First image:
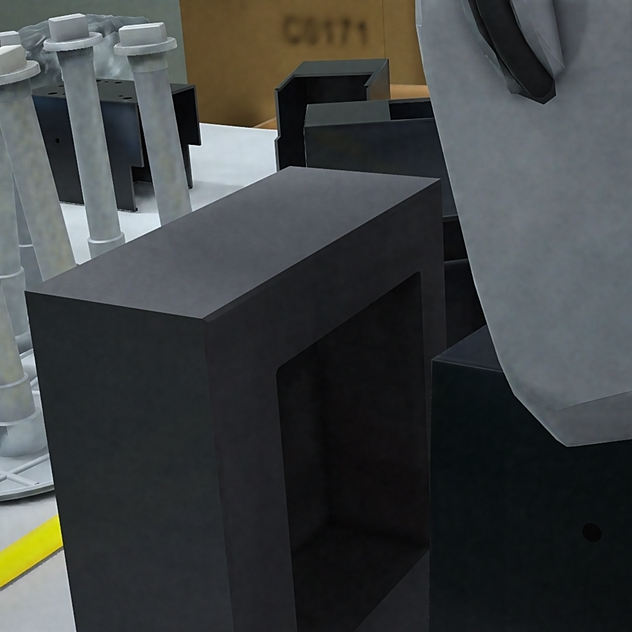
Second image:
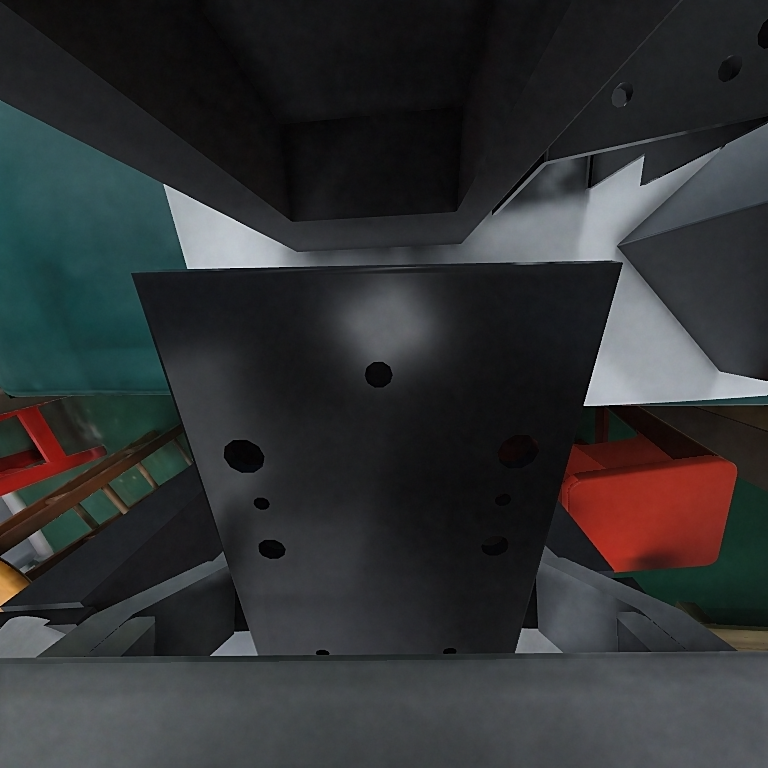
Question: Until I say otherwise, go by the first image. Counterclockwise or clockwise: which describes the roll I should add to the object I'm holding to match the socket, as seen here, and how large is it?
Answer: Counterclockwise, 5°.
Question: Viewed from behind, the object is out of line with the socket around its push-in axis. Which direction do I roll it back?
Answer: Counterclockwise
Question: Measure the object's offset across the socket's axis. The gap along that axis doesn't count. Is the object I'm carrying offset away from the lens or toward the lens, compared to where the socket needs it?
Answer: It's offset away from the lens.
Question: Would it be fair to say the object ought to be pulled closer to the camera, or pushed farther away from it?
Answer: pulled
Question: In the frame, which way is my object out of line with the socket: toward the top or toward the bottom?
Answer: top
